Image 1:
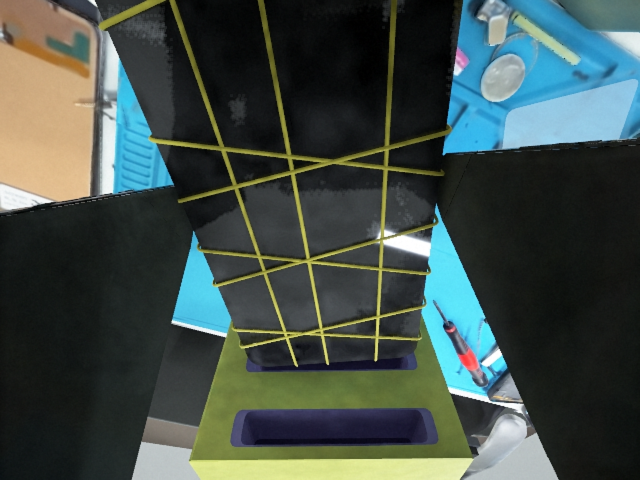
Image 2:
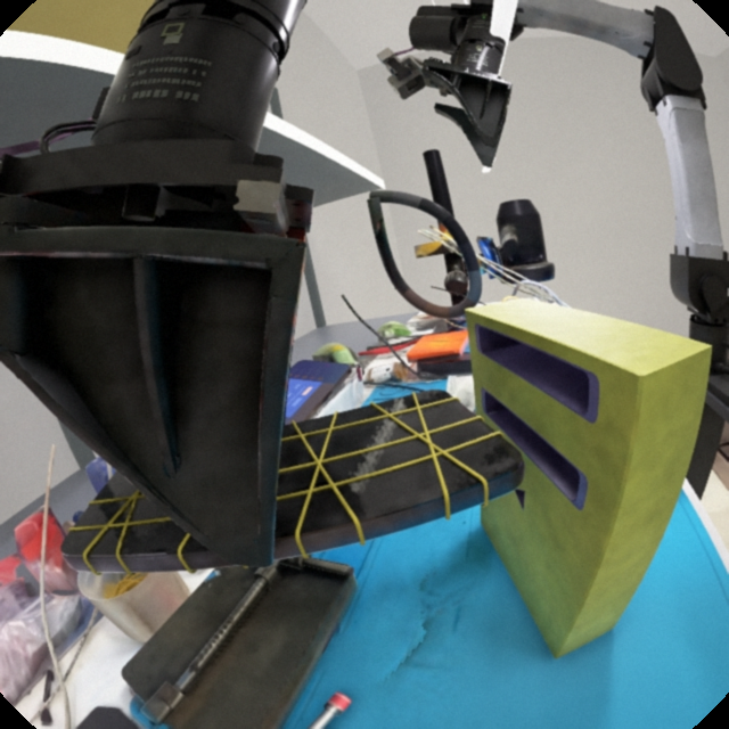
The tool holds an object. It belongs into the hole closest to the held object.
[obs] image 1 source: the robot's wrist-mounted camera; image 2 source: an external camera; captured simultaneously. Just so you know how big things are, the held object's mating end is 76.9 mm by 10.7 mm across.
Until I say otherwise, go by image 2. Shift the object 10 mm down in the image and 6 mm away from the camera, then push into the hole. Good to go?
No. Tilt the object's back end 2.3 degrees up in the image and 4.9 degrees away from the camera, pivoting on its leading end. Then make that move, and slide it straight in.

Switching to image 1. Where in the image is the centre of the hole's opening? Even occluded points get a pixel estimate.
[331, 358]

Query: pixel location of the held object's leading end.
[332, 356]

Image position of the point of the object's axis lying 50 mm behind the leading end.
[321, 277]

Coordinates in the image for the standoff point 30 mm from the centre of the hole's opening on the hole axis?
[331, 320]

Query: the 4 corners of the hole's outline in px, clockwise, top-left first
[257, 347], [404, 346], [410, 369], [253, 370]

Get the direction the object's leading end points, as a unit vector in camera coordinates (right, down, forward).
[0.11, 0.80, 0.58]

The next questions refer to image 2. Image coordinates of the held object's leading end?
[481, 424]

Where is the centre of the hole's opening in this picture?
[522, 436]

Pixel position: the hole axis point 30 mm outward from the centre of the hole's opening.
[456, 456]

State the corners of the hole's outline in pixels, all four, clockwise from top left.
[484, 389], [580, 473], [575, 504], [485, 413]

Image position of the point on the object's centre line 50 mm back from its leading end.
[355, 460]

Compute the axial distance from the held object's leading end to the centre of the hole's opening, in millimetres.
19 mm

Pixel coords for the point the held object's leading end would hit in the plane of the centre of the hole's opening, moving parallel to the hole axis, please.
[522, 411]

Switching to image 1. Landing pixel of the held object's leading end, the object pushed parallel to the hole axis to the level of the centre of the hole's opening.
[332, 378]

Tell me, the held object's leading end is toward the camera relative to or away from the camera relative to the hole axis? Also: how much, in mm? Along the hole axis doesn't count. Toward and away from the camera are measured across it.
Toward, 11 mm

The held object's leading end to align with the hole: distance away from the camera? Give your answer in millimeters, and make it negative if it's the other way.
11
